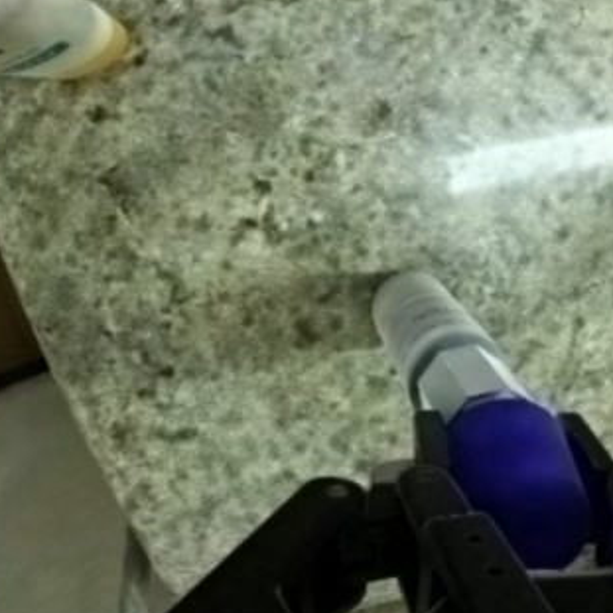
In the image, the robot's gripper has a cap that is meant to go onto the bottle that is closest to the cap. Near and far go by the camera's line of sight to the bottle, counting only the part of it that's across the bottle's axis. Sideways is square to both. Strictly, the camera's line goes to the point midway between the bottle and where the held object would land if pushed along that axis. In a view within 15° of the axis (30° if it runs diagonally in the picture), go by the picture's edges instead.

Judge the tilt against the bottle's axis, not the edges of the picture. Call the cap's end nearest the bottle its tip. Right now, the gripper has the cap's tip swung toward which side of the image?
Right
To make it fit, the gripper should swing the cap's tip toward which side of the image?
Left
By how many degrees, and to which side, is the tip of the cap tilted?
11° to the right
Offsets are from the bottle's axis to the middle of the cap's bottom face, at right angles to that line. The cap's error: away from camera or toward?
Away from the camera.
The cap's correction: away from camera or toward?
Toward the camera.
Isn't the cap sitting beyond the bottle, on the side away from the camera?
Yes
